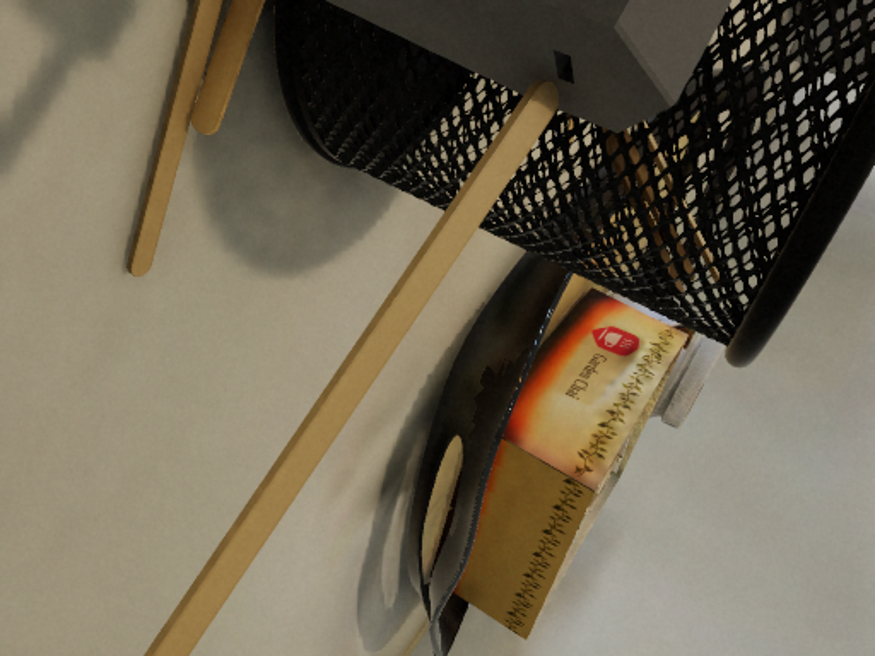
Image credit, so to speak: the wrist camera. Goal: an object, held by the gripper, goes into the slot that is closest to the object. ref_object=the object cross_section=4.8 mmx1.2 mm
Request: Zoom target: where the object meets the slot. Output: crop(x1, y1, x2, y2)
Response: crop(310, 0, 690, 380)
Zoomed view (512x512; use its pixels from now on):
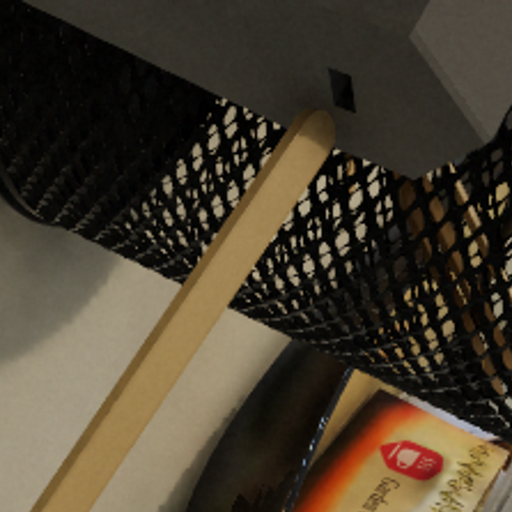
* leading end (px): (326, 115)
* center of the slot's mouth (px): (342, 91)
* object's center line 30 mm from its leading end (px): (127, 411)
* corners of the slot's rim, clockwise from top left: (327, 66), (350, 75), (356, 114), (334, 105)
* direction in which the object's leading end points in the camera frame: [0.56, -0.83, 0.06]
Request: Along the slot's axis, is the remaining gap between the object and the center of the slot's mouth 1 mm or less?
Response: yes
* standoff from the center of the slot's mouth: 0.1 mm
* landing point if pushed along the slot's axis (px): (327, 114)
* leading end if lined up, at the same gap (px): (341, 92)
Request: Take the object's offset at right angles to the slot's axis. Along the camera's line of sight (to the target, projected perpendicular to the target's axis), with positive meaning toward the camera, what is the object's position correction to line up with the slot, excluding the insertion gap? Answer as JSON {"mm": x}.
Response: {"mm": 5.1}
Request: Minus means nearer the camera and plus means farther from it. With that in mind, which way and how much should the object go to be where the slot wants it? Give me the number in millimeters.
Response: -5.1 mm
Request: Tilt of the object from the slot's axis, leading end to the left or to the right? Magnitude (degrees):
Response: right, 5°
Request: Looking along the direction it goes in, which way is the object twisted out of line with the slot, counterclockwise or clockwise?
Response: It's twisted 21° counterclockwise out of line.
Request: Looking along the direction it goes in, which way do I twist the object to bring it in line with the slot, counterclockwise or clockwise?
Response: Twist it 21° clockwise.
